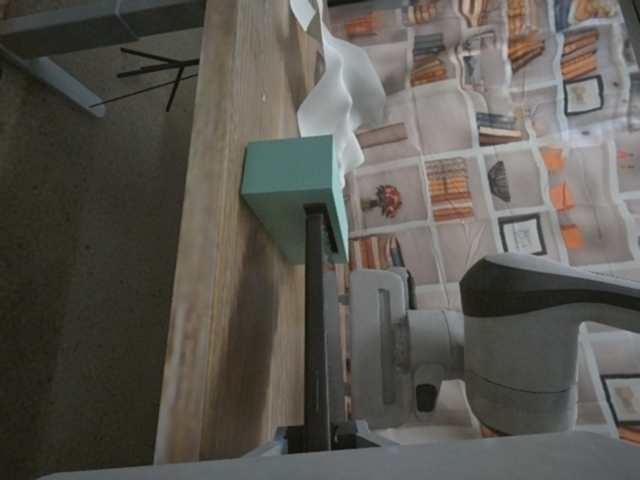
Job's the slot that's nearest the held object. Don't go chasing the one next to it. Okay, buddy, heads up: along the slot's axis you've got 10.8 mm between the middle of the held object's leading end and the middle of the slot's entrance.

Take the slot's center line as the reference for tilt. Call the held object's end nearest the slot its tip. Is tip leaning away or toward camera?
away

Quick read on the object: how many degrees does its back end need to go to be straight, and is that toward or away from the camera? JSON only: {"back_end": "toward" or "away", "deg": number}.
{"back_end": "away", "deg": 15}

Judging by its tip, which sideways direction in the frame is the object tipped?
Left

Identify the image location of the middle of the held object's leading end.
(322, 244)

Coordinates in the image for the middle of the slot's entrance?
(323, 232)

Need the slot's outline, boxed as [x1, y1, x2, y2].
[303, 205, 338, 252]

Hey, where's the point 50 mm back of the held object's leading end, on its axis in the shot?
(325, 303)

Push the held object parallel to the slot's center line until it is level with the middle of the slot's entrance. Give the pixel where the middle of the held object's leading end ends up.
(323, 231)

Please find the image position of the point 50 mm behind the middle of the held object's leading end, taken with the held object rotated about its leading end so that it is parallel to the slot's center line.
(321, 309)
